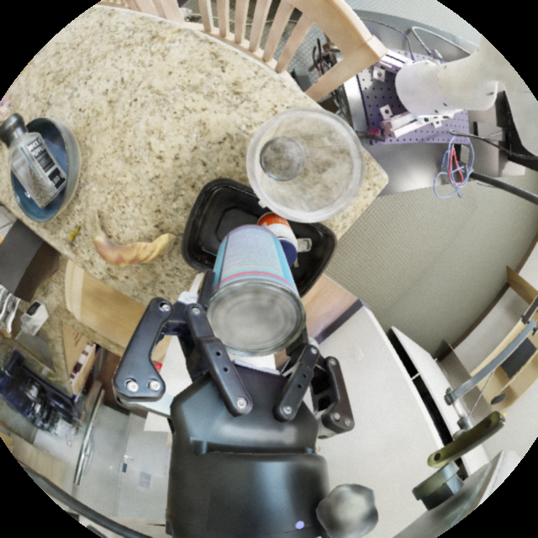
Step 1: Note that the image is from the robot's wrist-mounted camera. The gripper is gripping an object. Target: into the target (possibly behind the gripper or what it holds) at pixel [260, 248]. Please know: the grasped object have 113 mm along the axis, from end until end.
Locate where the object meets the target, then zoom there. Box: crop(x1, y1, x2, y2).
crop(110, 90, 440, 420)
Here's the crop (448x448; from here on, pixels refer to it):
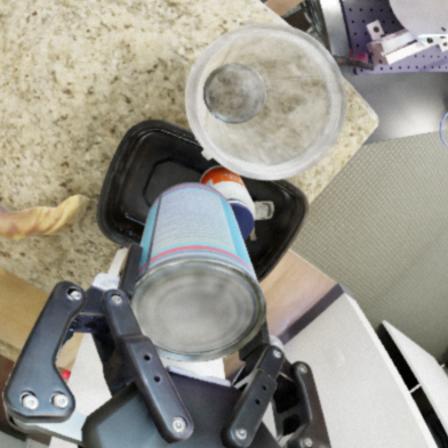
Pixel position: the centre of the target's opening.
[203, 215]
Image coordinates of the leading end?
[190, 222]
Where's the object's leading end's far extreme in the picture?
[194, 258]
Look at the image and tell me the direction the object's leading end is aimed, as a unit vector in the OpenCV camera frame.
[-0.09, -0.50, 0.86]
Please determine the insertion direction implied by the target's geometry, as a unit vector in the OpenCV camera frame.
[-0.09, -0.51, 0.86]
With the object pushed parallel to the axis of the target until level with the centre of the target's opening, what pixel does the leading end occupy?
[190, 192]
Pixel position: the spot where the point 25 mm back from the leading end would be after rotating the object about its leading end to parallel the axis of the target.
[191, 237]
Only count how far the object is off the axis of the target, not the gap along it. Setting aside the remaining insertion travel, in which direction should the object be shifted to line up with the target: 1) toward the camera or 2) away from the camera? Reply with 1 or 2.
2
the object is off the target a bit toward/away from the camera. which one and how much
toward, 28.0 mm
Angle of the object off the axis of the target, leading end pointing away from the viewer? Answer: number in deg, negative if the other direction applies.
+1
